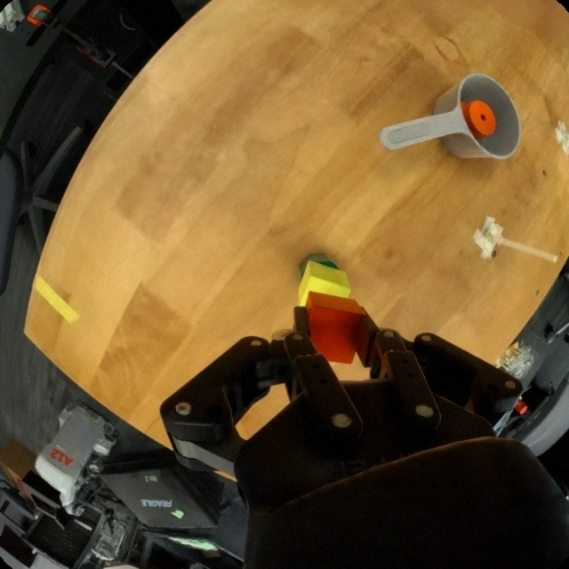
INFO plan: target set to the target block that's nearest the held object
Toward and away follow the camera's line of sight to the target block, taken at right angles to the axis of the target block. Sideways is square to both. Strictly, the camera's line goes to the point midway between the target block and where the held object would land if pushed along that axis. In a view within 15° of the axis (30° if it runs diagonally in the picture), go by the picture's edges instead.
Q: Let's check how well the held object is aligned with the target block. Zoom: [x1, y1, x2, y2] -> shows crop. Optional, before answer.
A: [270, 260, 380, 370]
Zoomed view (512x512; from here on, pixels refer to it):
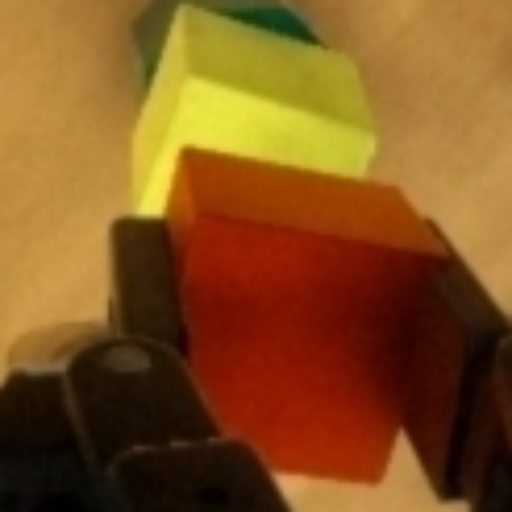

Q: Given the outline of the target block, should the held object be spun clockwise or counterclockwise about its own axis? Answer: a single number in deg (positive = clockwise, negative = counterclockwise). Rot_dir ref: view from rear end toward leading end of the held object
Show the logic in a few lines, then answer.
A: Across its leading end, its midline runs from (152, 248) to (373, 288)
Matched to the target block, that would run from (155, 238) to (369, 298)
So it's rolled about 6° counterclockwise
Answer: +6

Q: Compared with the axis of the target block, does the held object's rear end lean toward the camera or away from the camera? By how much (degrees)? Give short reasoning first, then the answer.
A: If it were straight, the held object would be seen about 26° from end-on
It's seen about 25° from end-on
Its rear end leans 26 - 25 = 1° toward the camera, so its leading end points away from the camera
Answer: toward, 1°

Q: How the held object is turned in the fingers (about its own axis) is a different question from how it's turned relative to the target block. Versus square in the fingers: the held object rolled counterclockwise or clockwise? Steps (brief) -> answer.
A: Across its leading end, its midline runs from (152, 248) to (373, 288)
Square in the fingers, that would run from (149, 270) to (377, 267)
So it's rolled about 12° clockwise
Answer: clockwise

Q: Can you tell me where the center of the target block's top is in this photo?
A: (256, 183)

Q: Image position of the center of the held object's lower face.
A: (265, 269)

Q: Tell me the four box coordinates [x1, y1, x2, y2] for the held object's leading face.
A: [125, 141, 404, 385]

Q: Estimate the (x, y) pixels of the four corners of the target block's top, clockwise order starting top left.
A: (186, 73), (382, 134), (320, 284), (129, 231)

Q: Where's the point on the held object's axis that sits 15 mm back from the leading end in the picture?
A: (283, 314)

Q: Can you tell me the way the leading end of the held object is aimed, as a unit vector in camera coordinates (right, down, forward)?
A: [-0.02, -0.28, 0.96]

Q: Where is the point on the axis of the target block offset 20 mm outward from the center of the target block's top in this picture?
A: (277, 229)

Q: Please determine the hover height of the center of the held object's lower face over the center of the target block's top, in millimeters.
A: 31.6 mm

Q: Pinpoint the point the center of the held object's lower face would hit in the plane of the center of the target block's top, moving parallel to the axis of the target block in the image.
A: (233, 190)
